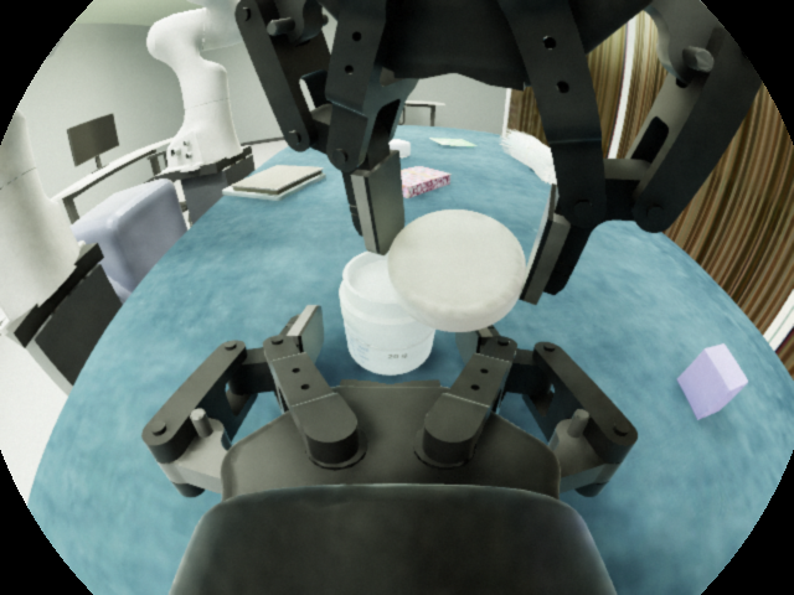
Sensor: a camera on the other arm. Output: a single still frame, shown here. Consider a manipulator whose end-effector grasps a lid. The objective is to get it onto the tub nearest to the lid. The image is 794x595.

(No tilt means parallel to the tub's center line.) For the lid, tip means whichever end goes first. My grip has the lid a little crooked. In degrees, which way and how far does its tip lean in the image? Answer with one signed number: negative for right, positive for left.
-7°
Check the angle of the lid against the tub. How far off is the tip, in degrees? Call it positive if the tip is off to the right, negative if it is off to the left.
+7°
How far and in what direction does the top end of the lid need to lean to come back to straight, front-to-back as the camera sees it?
18° away from the camera
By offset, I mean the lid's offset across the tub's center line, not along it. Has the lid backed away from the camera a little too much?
No
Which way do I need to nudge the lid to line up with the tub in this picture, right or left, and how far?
Left, 28.4 mm
